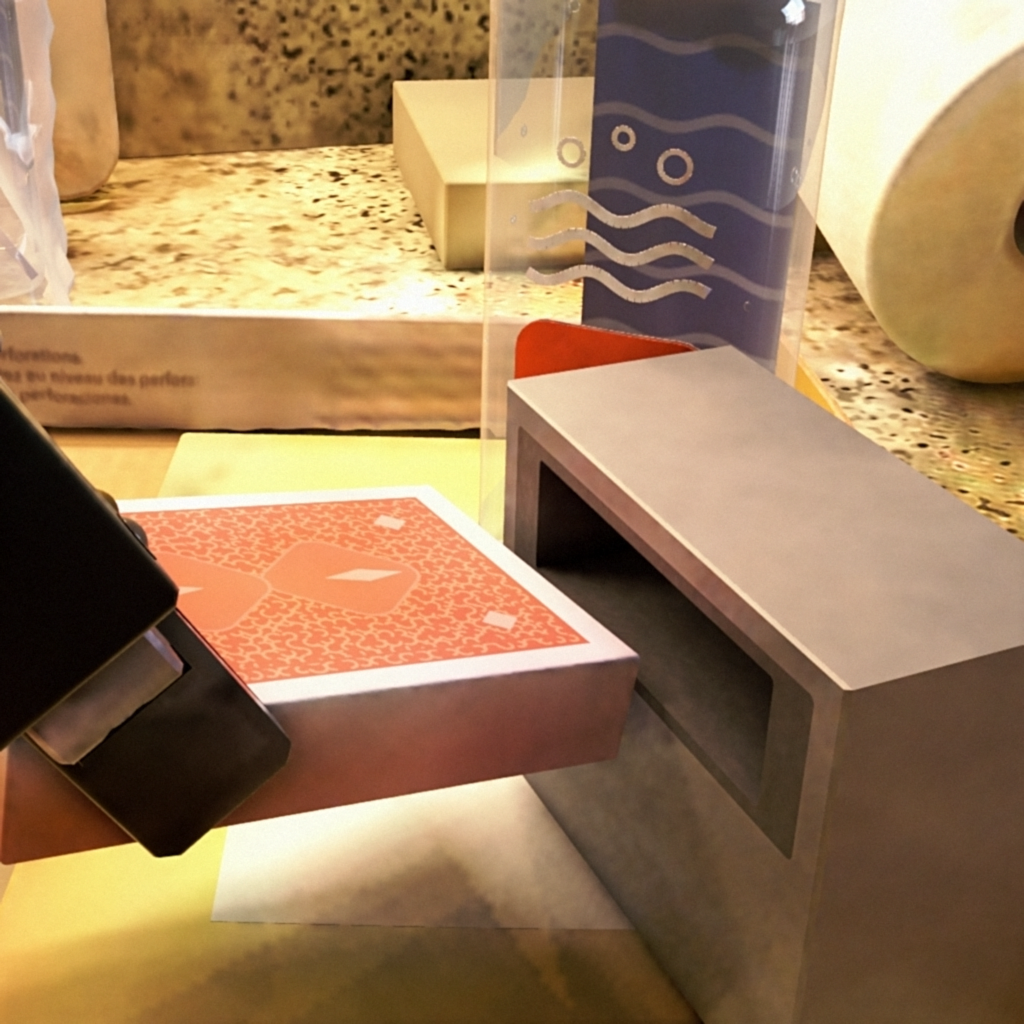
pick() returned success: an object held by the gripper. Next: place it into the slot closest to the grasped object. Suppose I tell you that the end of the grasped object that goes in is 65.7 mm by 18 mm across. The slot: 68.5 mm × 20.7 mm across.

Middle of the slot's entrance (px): (638, 615)
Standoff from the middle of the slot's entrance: 5.9 mm
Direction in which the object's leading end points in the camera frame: [0.84, -0.06, 0.54]

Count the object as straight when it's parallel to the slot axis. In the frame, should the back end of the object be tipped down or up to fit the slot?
down

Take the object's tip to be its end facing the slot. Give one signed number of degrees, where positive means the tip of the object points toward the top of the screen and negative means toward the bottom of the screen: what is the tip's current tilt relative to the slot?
-5.1
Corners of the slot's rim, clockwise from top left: (539, 456), (774, 679), (757, 809), (535, 566)

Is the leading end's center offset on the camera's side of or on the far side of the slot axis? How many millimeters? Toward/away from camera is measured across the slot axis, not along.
31.5 mm to the far side

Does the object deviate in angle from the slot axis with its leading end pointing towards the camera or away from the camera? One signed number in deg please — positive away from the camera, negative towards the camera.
11.0
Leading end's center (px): (516, 609)
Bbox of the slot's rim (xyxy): [535, 456, 774, 809]
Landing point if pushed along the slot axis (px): (549, 602)

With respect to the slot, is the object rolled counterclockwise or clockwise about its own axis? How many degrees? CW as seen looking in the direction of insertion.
1.6° counterclockwise
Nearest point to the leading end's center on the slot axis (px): (602, 623)
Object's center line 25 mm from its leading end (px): (382, 623)
